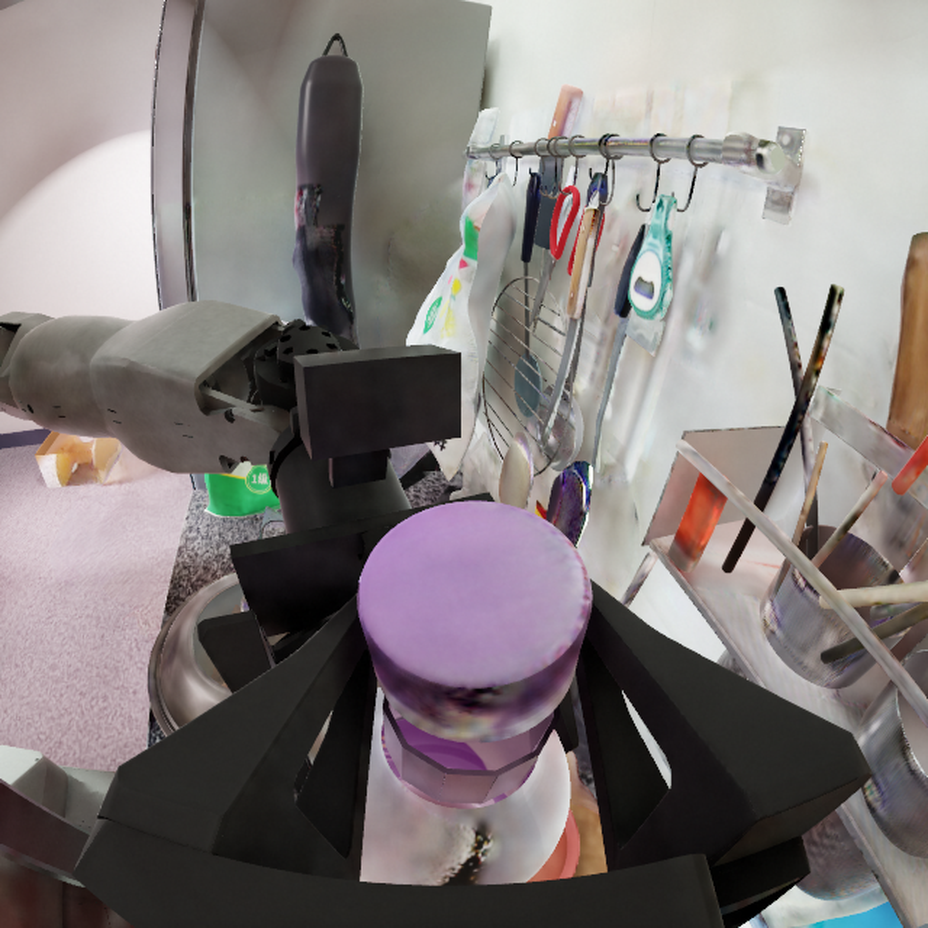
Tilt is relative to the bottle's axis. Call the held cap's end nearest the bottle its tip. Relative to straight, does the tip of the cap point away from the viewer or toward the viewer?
away
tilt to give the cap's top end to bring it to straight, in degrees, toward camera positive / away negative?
-7°
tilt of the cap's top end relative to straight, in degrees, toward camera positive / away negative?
+7°
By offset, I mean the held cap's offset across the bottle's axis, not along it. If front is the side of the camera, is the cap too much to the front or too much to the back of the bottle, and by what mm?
Too much to the back, 10 mm.
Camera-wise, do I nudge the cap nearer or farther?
nearer
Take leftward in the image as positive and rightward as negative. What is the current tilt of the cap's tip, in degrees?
-6°
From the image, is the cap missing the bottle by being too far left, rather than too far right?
Yes
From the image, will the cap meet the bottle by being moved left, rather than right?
No
